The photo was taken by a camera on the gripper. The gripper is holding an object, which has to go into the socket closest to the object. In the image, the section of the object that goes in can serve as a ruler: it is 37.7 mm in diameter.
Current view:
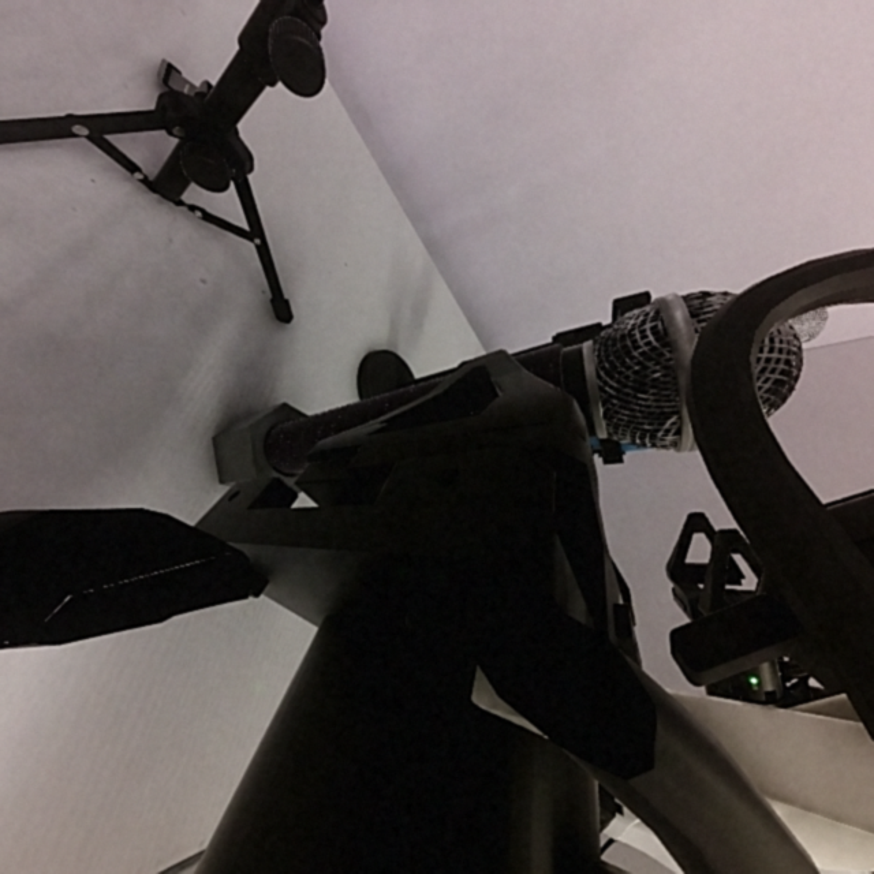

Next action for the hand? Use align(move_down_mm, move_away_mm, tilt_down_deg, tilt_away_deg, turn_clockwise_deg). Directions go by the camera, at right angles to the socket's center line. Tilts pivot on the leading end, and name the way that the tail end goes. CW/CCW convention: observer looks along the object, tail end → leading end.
align(0.1, 3.3, -1, 1, 0)
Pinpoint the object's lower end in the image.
(291, 447)
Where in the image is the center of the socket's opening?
(292, 447)
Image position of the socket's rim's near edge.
(264, 453)
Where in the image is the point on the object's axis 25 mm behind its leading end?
(313, 443)
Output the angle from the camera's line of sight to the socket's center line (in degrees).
34.6
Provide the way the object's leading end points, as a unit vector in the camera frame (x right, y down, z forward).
[-0.85, 0.13, 0.51]
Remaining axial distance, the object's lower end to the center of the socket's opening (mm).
3 mm
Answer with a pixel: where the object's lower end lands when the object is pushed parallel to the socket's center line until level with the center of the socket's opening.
(288, 448)
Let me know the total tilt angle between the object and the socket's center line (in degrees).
1.2
